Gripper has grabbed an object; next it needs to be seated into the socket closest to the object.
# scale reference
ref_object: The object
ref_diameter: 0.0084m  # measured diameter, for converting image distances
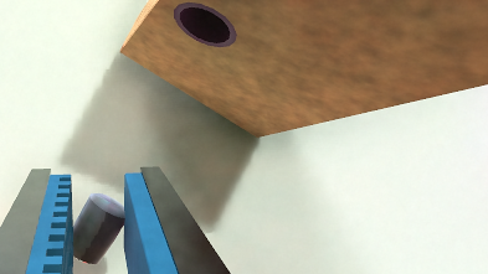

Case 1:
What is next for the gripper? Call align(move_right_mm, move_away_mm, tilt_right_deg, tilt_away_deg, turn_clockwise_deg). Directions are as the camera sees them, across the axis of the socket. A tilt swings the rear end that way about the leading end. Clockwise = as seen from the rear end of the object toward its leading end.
align(-0.1, -6.2, 2, -22, 0)
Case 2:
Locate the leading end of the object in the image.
(111, 202)
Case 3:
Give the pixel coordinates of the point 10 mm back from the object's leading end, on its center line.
(86, 244)
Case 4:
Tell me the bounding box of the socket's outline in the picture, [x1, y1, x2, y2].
[179, 7, 230, 43]
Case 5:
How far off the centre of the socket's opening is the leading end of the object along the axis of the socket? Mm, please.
35.4 mm
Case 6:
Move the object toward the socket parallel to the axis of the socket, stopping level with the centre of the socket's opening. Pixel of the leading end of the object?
(196, 40)
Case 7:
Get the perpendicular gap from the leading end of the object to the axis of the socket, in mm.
6.2 mm
